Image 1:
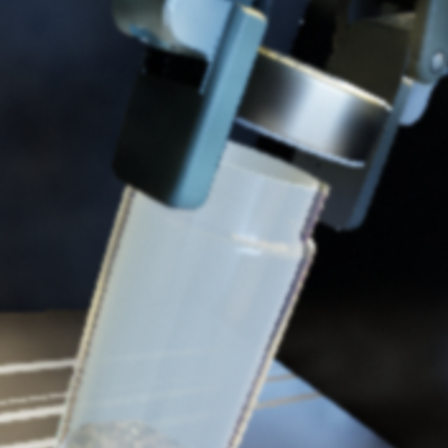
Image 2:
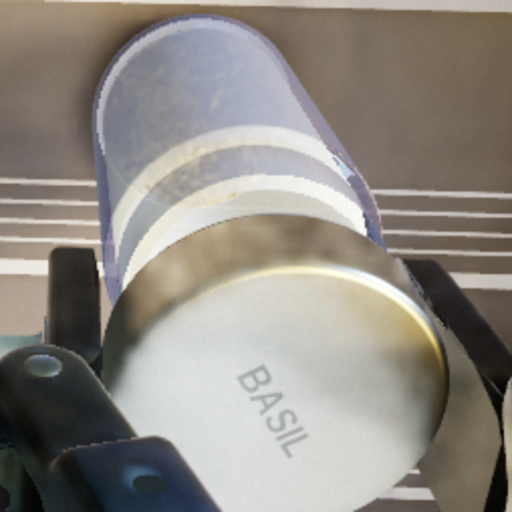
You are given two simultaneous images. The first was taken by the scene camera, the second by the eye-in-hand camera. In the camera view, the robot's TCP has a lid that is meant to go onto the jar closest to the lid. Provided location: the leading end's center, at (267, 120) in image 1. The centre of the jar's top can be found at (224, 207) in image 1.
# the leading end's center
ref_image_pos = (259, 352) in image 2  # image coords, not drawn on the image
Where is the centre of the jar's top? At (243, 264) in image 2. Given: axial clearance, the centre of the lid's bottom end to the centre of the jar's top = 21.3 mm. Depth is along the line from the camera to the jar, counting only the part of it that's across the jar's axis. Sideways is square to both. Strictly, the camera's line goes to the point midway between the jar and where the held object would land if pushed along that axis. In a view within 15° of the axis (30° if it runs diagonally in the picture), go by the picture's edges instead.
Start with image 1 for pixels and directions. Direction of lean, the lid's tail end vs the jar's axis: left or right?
Right

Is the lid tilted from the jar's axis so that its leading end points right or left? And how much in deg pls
Left, 3°

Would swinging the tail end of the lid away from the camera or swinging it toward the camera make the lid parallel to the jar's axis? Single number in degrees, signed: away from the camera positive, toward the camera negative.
2

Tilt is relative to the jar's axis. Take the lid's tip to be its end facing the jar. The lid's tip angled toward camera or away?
away

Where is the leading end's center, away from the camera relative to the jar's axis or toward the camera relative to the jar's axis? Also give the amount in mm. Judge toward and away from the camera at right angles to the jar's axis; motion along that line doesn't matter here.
Toward, 2.7 mm

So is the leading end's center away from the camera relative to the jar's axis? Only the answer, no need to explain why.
No
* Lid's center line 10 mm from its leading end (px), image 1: (286, 77)
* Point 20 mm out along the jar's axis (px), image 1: (255, 122)
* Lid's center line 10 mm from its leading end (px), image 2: (271, 394)
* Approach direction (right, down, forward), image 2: [0.03, -0.50, 0.87]
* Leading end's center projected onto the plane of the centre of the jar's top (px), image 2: (237, 284)
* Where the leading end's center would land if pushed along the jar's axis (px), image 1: (233, 213)

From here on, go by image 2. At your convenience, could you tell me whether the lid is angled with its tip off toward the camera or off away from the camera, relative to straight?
Toward

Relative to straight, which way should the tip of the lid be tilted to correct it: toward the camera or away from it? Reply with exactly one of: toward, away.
away
